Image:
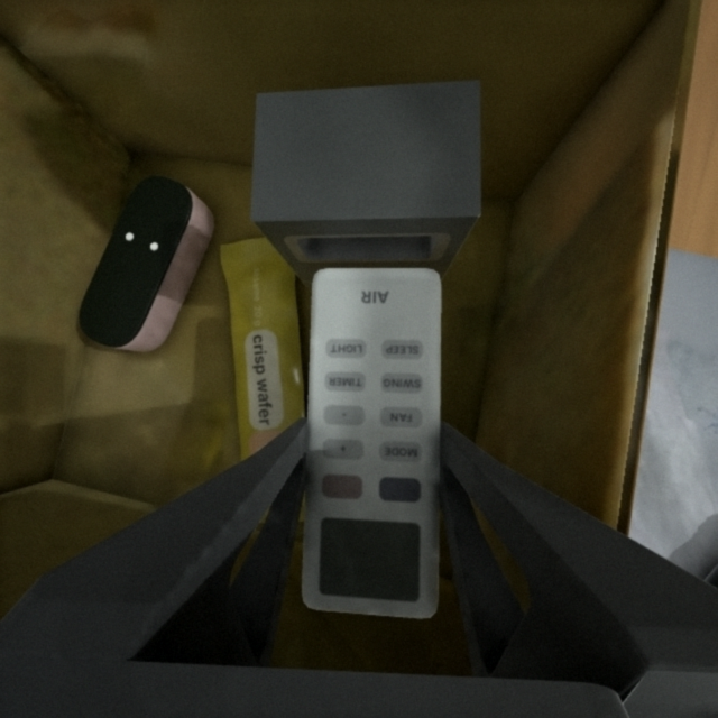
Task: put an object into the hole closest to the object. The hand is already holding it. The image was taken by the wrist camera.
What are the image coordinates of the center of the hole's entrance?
(366, 249)

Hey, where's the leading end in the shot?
(376, 273)

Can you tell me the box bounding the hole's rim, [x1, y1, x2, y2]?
[294, 235, 438, 260]

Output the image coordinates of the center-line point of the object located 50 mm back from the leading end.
(373, 404)

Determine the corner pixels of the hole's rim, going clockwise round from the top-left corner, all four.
(294, 238), (438, 235), (429, 259), (308, 260)

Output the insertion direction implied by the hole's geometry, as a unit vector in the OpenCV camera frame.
[0.02, -1.00, 0.07]

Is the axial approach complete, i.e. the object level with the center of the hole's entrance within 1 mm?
No

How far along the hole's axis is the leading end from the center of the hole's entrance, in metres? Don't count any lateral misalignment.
0.0083 m

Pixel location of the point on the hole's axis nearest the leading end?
(366, 271)

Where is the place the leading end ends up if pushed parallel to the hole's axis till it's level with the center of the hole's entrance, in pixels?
(376, 252)

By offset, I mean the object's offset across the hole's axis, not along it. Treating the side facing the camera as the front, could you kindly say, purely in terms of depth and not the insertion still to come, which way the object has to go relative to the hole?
Toward the front

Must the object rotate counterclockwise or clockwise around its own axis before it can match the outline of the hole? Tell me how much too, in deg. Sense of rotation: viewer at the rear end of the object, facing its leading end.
Counterclockwise, 1°

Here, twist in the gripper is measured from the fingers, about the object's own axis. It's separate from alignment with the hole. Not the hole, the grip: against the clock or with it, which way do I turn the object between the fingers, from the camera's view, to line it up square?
with

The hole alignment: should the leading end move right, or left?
Left

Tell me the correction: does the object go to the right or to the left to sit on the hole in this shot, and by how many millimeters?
To the left, 3.8 millimeters
